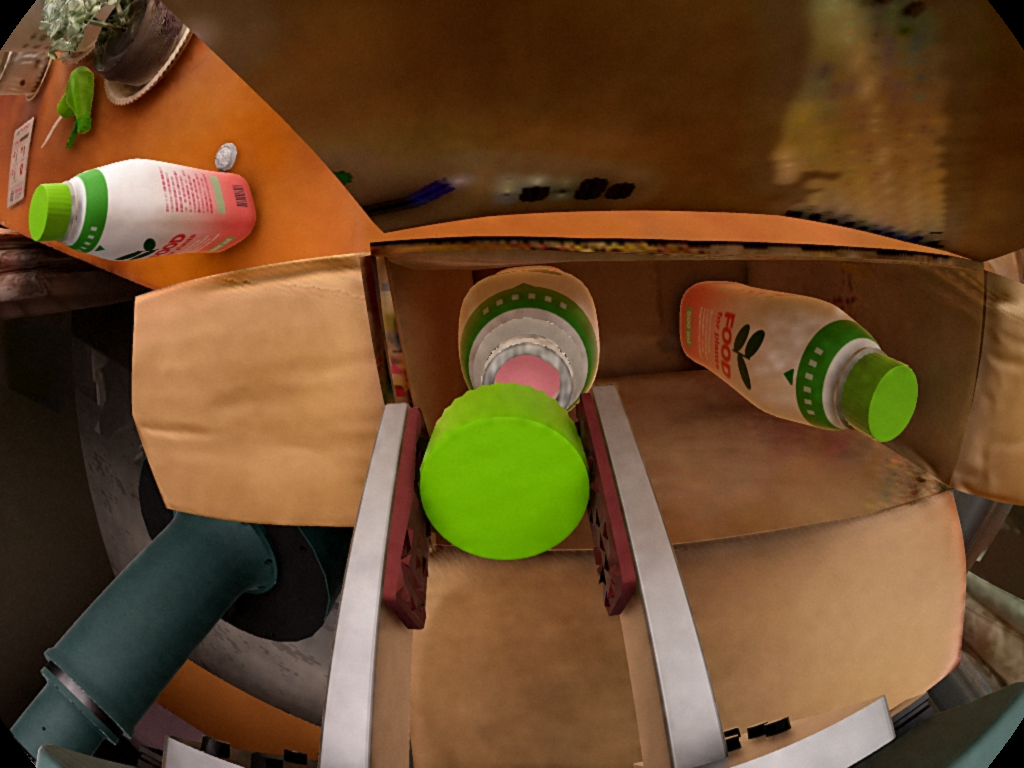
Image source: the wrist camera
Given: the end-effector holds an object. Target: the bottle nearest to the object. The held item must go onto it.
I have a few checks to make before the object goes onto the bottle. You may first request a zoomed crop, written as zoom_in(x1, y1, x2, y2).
zoom_in(380, 280, 650, 550)
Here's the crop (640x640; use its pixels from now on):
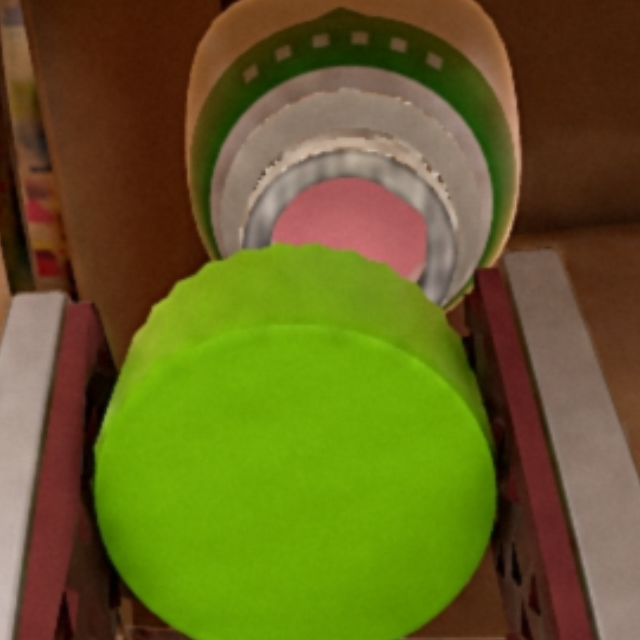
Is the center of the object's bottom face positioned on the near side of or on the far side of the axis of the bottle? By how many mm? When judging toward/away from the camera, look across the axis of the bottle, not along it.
Far side, 4.5 mm
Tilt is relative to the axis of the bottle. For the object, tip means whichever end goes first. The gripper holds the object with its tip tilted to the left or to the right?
The tip is tilted to the left.
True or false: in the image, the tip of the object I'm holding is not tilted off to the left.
False
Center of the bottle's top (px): (348, 254)
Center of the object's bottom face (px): (297, 414)
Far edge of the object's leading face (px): (284, 561)
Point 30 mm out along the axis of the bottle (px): (343, 357)
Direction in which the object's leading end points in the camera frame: [-0.01, -0.29, 0.96]
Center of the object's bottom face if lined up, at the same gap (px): (343, 371)
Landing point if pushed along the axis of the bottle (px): (314, 288)
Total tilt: 3°
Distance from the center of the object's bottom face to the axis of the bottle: 5.8 mm
